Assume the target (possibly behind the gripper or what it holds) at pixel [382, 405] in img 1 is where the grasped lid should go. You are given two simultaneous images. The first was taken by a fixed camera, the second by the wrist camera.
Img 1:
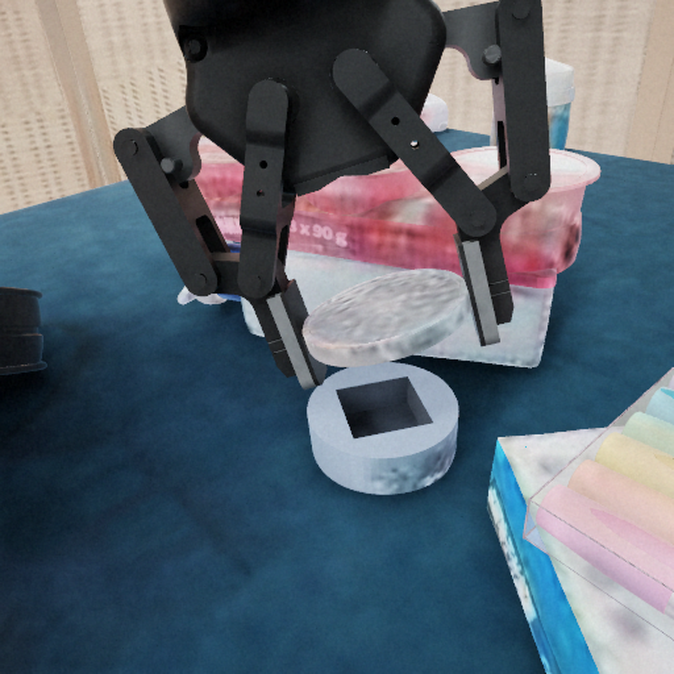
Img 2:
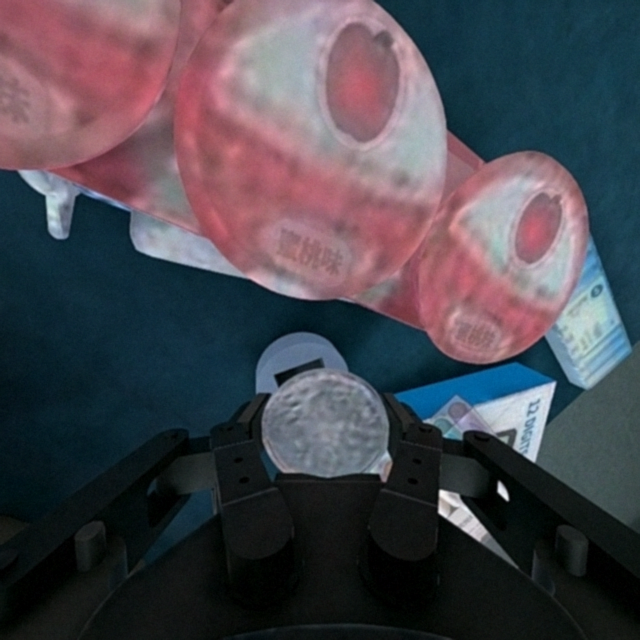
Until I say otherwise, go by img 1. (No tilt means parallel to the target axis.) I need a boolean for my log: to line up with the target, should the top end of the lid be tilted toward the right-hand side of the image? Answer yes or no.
yes
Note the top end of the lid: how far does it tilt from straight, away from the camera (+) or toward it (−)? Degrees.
6°
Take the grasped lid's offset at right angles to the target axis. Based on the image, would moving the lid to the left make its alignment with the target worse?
No
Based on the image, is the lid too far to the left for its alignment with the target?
No
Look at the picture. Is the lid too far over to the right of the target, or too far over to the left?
right
